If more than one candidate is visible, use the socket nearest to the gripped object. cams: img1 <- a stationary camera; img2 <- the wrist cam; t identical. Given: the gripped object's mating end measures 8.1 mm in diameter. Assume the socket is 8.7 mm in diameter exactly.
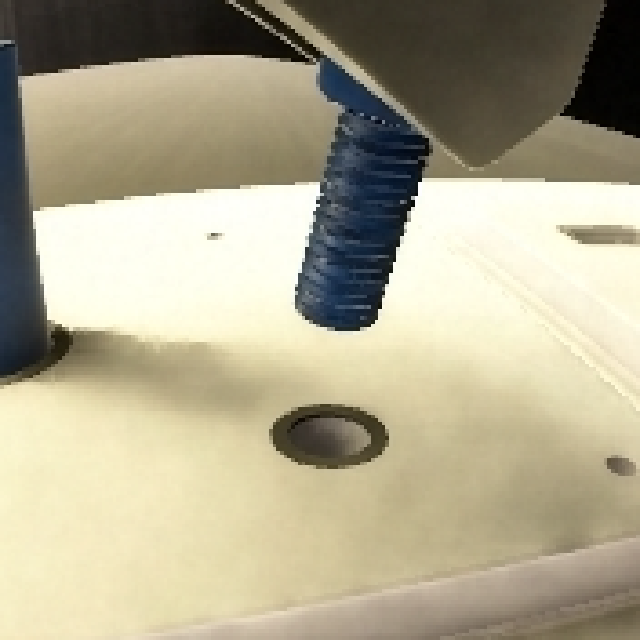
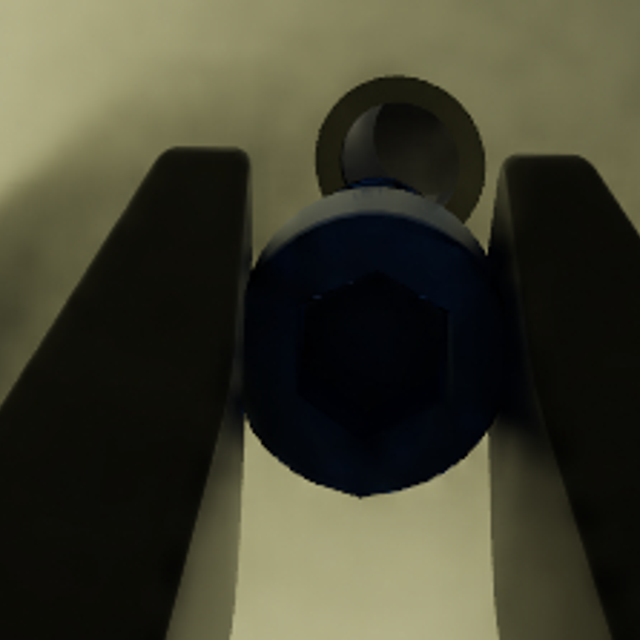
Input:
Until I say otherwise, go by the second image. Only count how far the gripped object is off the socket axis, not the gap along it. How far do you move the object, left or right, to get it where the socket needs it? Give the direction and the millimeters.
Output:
2.3 mm left
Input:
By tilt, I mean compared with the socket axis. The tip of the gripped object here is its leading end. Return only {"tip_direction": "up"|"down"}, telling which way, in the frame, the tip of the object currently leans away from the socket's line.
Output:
{"tip_direction": "down"}
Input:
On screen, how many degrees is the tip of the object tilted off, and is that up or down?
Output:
4°, down
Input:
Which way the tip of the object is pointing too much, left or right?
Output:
It points too much to the left.
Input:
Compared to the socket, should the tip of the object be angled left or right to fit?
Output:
Right.
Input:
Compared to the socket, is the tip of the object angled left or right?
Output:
Left.
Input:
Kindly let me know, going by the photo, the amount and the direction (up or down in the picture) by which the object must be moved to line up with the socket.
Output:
Up, 1.7 mm
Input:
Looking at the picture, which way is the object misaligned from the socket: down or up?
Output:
Down
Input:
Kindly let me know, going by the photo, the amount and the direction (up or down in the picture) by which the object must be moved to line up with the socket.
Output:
Up, 1.7 mm
